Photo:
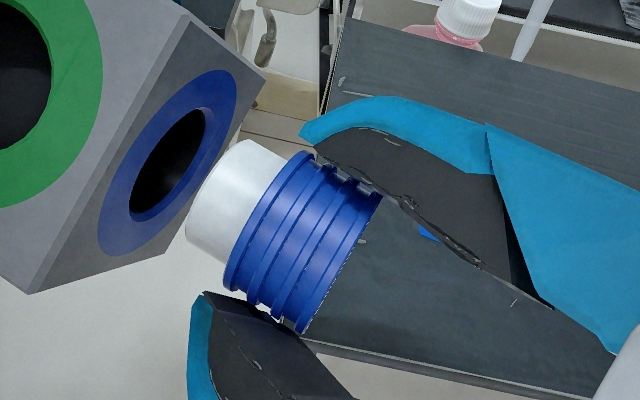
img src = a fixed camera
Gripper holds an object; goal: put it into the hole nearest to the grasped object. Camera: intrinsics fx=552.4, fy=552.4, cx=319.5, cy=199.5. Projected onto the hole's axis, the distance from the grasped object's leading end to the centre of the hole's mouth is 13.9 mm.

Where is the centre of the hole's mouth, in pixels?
(174, 165)

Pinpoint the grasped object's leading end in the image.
(218, 189)

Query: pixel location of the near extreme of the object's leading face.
(203, 180)

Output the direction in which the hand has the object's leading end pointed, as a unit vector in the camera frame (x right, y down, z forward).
[-0.86, -0.50, 0.10]

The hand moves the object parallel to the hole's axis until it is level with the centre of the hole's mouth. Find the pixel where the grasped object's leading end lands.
(176, 163)

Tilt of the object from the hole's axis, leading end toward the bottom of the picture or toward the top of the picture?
Down

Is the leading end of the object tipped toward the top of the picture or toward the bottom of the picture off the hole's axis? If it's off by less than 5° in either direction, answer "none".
none
